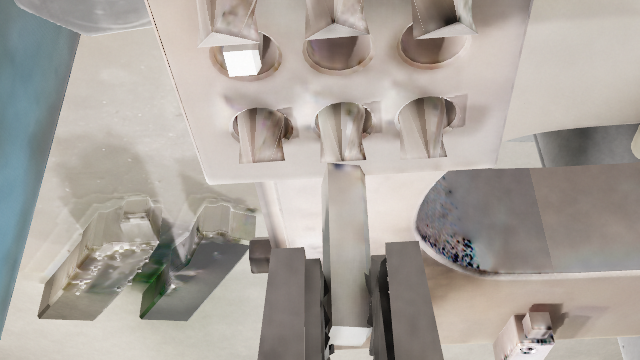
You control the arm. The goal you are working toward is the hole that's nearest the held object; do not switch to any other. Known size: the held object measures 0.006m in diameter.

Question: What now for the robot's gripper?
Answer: It's lined up and straight, so guide it straight in.
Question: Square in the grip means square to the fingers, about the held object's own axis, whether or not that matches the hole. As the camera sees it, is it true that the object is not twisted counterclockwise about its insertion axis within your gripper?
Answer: Yes
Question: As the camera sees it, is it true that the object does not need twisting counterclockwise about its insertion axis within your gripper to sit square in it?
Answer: No
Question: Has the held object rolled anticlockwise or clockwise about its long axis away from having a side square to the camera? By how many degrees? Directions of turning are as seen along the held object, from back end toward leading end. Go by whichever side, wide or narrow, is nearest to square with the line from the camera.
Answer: 12 degrees clockwise
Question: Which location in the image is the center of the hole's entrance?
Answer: (339, 50)
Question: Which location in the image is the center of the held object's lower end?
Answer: (343, 175)
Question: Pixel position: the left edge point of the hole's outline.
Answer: (305, 51)
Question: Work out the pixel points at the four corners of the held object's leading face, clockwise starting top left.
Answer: (327, 162), (366, 165), (358, 188), (321, 185)
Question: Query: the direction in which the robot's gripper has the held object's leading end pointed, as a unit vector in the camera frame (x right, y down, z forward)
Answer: [-0.02, -0.80, 0.59]
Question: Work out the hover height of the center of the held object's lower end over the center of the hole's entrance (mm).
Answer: 28.1
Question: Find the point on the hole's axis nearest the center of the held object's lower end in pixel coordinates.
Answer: (345, 176)
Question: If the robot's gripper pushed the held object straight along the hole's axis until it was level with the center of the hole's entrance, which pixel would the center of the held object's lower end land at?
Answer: (337, 49)
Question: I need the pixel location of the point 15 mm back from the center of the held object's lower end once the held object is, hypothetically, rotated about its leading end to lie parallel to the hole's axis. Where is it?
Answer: (347, 260)
